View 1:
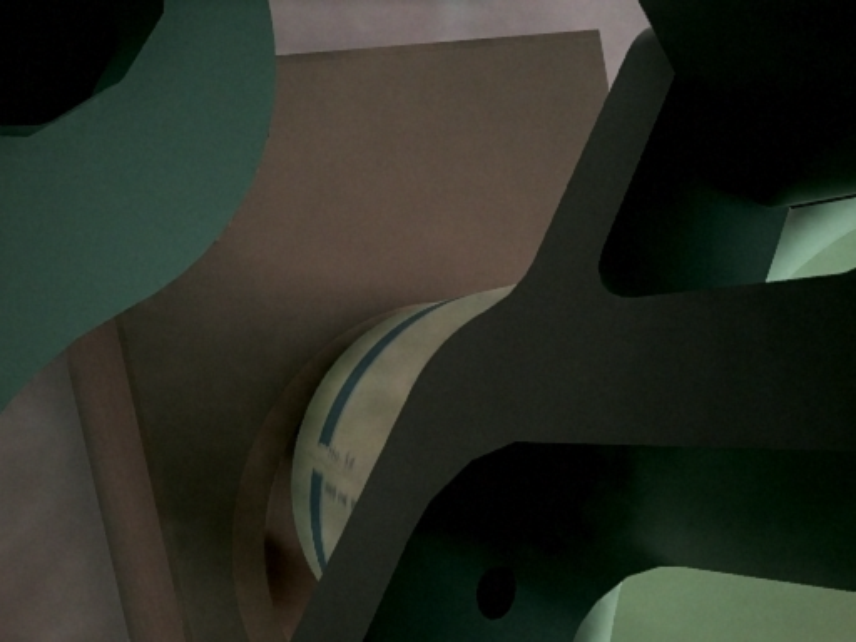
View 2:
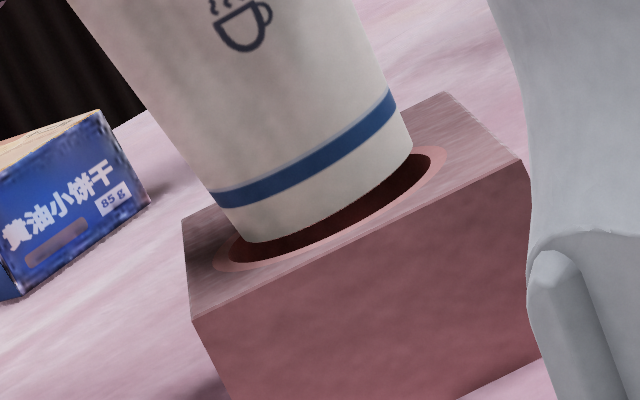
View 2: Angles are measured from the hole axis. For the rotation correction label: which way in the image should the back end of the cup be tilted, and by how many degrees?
Right, 3.6°

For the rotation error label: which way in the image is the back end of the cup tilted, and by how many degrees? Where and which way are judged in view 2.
Left, 3.6°

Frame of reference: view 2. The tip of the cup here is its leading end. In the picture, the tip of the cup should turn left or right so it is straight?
left

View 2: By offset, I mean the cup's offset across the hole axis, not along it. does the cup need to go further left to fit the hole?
yes

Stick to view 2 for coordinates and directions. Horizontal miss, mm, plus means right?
1.7 mm

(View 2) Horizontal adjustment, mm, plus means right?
-1.7 mm

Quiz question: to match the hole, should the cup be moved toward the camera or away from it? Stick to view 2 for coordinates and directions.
Toward it
